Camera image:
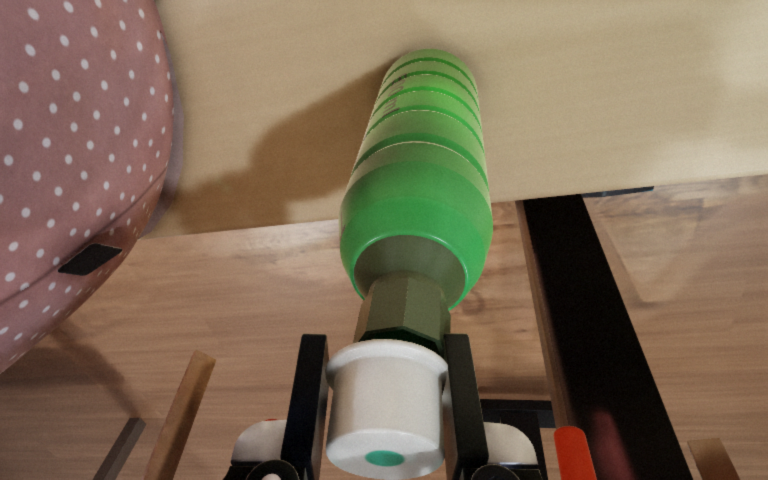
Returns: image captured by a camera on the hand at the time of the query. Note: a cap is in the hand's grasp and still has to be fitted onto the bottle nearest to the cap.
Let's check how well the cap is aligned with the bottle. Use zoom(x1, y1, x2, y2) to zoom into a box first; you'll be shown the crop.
zoom(300, 260, 520, 480)
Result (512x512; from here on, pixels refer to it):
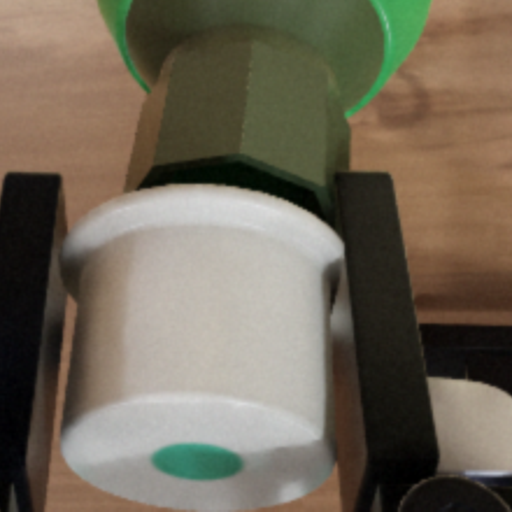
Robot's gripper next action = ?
Swing the cap's tail end 4° to the left and 5° nearer to the camera, pivoting on its leading end. Move the cap 2.9 mm to the right and 0.6 mm nearer to the camera. Then push it straight on.
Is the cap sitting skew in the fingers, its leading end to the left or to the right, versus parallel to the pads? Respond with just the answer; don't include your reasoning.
Right
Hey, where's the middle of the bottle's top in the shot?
(233, 228)
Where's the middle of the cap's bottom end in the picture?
(205, 265)
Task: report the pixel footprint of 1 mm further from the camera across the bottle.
4.9
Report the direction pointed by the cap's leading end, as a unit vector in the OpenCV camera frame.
[0.05, -0.69, 0.72]
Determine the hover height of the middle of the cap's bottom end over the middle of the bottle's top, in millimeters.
5.6 mm
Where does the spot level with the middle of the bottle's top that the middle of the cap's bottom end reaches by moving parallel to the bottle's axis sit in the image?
(210, 228)
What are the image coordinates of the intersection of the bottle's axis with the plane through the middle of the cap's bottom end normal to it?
(229, 266)
